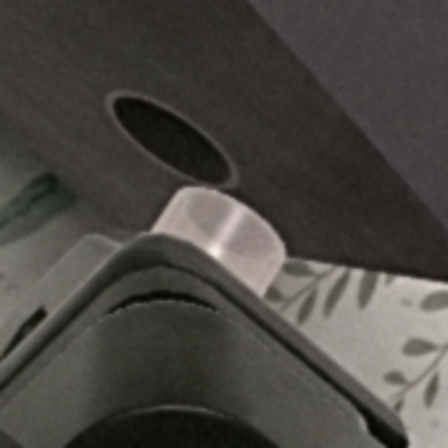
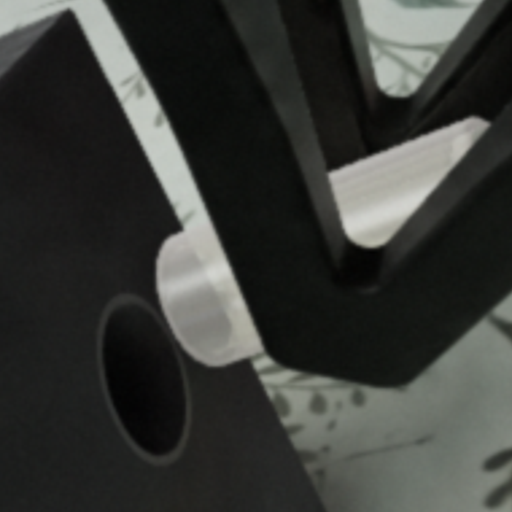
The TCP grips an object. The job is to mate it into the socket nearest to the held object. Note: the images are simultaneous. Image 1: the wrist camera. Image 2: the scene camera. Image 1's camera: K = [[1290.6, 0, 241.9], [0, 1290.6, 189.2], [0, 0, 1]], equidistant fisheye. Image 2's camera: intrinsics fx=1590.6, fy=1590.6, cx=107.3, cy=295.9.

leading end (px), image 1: x=230, y=227
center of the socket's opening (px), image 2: x=145, y=378
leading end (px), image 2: x=197, y=300

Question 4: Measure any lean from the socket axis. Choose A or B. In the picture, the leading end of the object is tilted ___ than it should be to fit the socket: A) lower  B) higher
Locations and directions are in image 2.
A

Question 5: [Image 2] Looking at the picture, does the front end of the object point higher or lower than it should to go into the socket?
lower
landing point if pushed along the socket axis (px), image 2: x=173, y=307

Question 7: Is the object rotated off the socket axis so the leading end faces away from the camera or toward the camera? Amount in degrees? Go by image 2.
5° away

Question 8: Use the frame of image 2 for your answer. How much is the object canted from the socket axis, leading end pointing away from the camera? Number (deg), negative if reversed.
5
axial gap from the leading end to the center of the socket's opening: 3.0 mm
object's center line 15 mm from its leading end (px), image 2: x=314, y=257
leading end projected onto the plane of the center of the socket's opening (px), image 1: x=243, y=206
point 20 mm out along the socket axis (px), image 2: x=319, y=332
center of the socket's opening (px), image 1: x=171, y=141
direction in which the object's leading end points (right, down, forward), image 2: [-0.78, 0.30, 0.55]
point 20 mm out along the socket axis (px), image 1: x=76, y=280

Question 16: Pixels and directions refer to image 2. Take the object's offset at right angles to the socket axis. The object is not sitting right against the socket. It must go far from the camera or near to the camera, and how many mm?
Near to the camera, by 10.7 mm.

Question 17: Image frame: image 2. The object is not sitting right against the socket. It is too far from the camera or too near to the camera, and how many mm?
Too far from the camera, by 10.7 mm.
